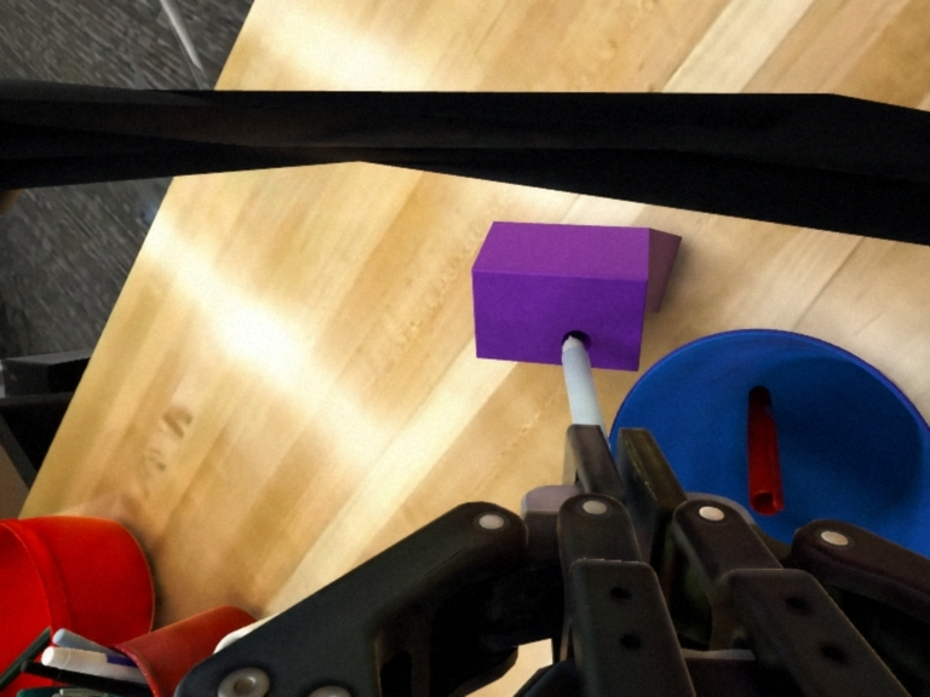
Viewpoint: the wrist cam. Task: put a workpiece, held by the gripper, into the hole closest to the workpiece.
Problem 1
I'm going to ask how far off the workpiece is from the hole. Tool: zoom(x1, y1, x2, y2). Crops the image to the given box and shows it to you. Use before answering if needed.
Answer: zoom(500, 260, 640, 400)
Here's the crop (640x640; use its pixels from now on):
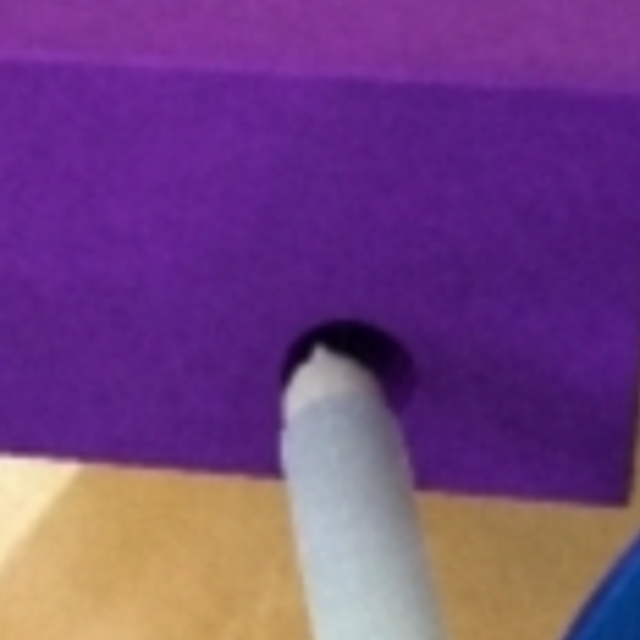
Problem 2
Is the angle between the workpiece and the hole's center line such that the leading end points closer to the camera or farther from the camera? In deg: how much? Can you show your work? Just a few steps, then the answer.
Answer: Leading end at (321, 348)
30 mm back along its center line: (367, 569)
If it were straight, that would be at (274, 602)
The difference has a component of 41.9 px closer to the camera
At about 12.48 px/mm, that's 41.9 / 12.48 = 3.4 mm
Its rear end leans asin(3.4 / 30) = 7° that way, so its leading end points farther from the camera
=> 7° farther
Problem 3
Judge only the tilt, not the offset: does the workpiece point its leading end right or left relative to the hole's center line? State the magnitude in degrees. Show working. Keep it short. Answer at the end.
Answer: Leading end at (321, 348)
30 mm back along its center line: (367, 569)
If it were straight, that would be at (274, 602)
The difference has a component of 85.4 px right
At about 15.9 px/mm, that's 85.4 / 15.9 = 5.4 mm
Its rear end leans asin(5.4 / 30) = 10° that way, so its leading end points left
=> 10° left
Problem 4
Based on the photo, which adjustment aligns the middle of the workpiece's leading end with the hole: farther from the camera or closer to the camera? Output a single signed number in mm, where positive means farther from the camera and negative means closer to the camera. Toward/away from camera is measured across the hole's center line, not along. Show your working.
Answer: Leading end at (321, 348), hole at (348, 377)
Gap along the axis ≈ 6.9 mm
Pushed straight in, it lands at (330, 298)
Its miss has a component of 75.4 px closer to the camera
Scale that way ≈ 11.37 px/mm
Offset = 75.4 / 11.37 = 6.6 mm
=> 6.6
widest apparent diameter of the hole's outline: 137 px
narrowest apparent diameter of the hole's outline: 112 px
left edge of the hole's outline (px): (281, 366)
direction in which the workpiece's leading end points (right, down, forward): [0.03, -0.48, 0.88]
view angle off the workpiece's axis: 28°
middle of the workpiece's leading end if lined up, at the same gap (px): (340, 429)
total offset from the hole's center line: 7.0 mm
